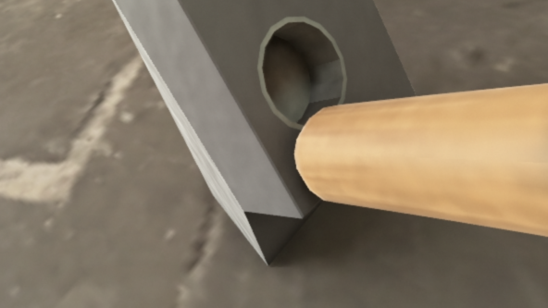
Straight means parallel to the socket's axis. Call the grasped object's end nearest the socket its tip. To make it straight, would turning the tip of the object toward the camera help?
Yes
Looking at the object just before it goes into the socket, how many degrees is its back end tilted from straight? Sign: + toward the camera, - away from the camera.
+7°
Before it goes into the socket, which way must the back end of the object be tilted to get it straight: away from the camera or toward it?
The back end must be tilted 7° away from the camera.
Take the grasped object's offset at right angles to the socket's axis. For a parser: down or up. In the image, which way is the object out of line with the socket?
down
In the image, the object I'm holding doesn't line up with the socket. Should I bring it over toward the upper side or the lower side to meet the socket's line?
upper
